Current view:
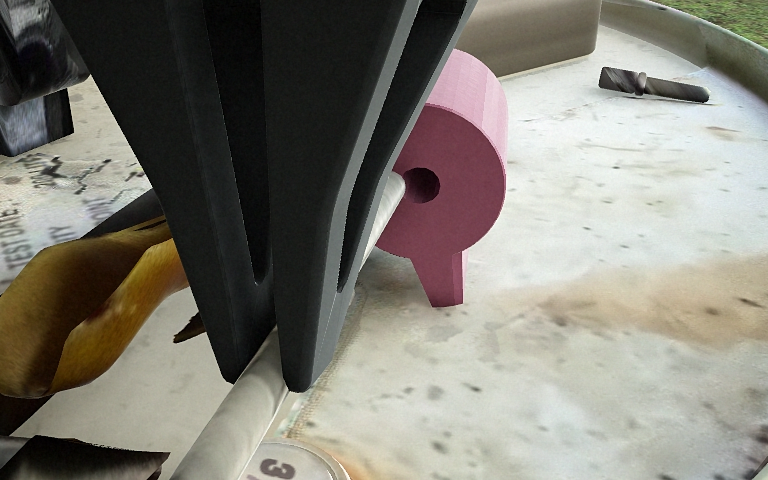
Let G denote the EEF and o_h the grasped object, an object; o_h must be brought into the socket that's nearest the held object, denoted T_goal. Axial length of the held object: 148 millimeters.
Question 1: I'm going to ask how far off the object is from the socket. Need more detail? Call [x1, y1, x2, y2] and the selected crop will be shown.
[290, 120, 450, 280]
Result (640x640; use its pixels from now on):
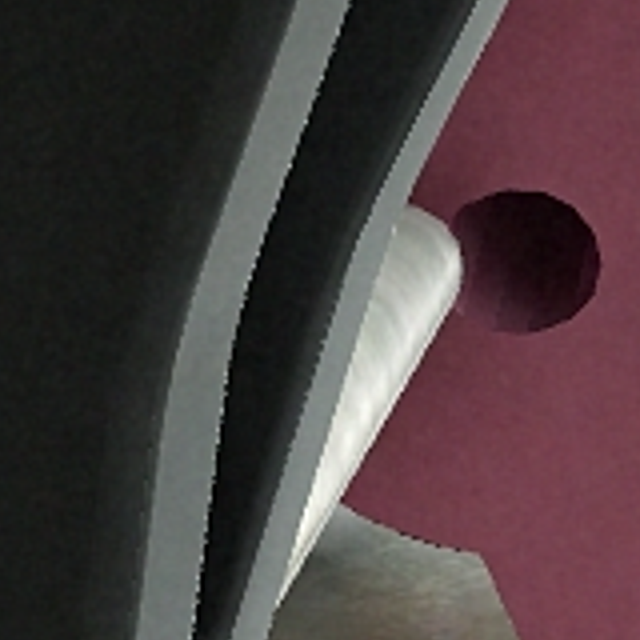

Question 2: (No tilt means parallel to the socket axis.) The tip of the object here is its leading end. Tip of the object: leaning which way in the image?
Right

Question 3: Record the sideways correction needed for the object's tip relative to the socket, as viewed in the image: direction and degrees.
Left, 7°

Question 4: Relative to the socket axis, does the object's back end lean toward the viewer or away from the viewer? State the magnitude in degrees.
2 degrees toward
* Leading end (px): [406, 256]
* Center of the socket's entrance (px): [517, 262]
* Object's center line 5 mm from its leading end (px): [385, 286]
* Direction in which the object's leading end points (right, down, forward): [0.25, -0.40, 0.88]
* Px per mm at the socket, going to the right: 16.8

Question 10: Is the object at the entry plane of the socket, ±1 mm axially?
Yes
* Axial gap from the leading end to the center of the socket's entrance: 0.6 mm
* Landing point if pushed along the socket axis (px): [407, 252]
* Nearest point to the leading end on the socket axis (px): [516, 267]
